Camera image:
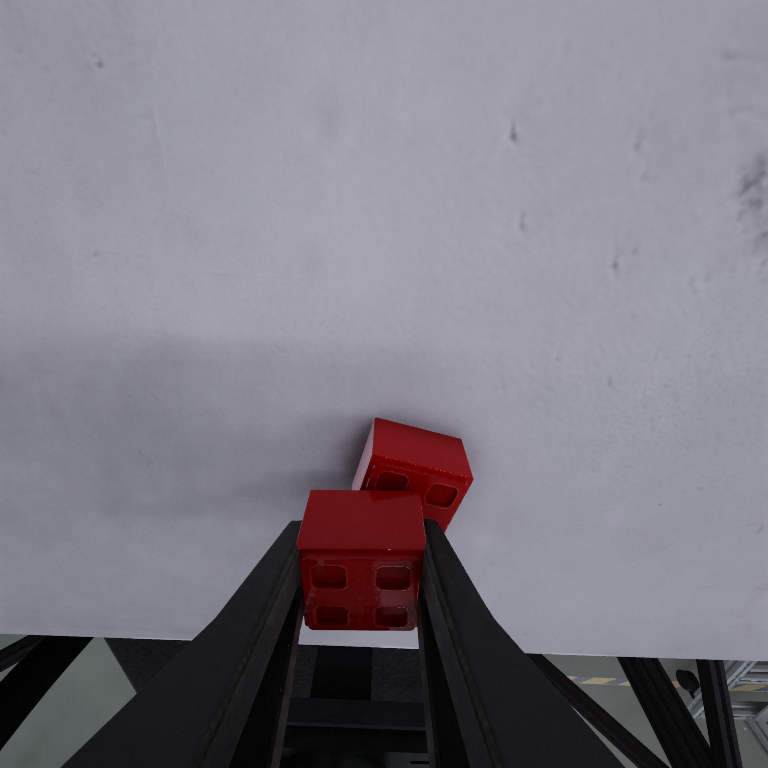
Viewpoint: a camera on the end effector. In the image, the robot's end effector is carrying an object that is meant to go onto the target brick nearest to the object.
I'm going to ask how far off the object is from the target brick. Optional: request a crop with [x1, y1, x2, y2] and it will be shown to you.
[220, 310, 590, 680]
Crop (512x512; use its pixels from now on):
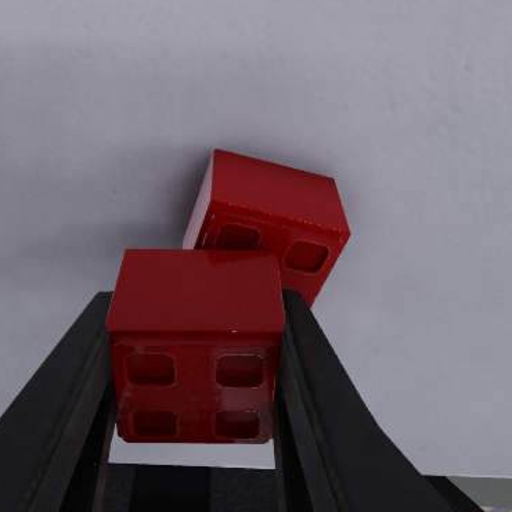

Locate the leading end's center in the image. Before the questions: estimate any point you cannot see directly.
(200, 302)

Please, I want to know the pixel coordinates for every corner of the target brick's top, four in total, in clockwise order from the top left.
(215, 211), (346, 242), (298, 329), (180, 304)

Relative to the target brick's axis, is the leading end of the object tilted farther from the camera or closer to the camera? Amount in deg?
1° farther

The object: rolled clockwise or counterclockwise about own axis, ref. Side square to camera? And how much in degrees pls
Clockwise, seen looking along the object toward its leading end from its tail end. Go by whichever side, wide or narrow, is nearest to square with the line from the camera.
3° counterclockwise

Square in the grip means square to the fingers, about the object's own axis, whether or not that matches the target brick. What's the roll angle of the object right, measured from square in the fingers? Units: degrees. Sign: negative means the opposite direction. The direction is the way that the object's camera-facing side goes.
-1

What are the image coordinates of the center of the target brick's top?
(260, 274)

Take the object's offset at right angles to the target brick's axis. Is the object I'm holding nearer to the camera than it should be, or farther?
It's farther than it should be.

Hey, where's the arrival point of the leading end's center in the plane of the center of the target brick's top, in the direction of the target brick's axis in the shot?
(201, 291)

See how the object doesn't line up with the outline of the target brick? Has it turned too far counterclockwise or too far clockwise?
counterclockwise

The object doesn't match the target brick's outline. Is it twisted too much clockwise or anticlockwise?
anticlockwise

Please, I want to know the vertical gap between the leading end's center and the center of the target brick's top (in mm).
3.1

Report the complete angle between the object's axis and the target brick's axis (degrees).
2
